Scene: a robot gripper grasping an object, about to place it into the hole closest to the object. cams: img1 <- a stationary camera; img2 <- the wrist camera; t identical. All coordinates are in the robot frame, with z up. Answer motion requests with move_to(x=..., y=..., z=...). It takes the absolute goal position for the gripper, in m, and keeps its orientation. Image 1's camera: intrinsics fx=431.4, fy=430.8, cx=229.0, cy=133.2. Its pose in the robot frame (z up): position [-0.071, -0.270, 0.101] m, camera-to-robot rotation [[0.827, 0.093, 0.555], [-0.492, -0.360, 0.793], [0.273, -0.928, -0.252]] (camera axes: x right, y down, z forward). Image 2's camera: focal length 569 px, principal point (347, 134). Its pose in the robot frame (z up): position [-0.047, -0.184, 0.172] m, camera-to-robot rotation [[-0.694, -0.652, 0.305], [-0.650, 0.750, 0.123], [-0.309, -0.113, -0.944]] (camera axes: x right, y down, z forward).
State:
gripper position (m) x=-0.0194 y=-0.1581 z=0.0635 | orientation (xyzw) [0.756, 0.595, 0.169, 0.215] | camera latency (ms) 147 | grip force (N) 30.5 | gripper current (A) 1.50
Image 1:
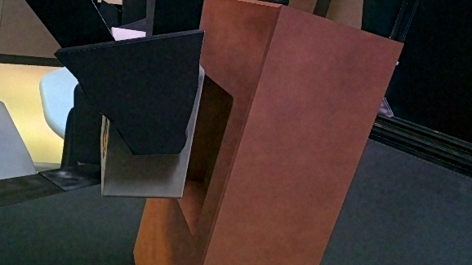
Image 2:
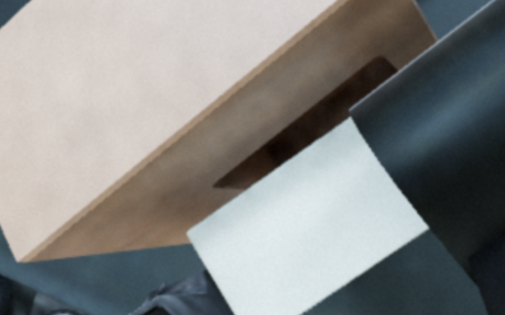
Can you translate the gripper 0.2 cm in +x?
move_to(x=-0.0174, y=-0.1581, z=0.0635)

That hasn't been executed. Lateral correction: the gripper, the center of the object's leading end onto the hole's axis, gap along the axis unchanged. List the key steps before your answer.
Now at x=-0.0194 y=-0.1581 z=0.0635
Move by x=-0.0014 y=-0.0068 z=-0.0066
x: -0.0194 - 0.0014 = -0.0208
y: -0.1581 - 0.0068 = -0.1649
z: 0.0635 - 0.0066 = 0.0569
So: move_to(x=-0.0208, y=-0.1649, z=0.0569)
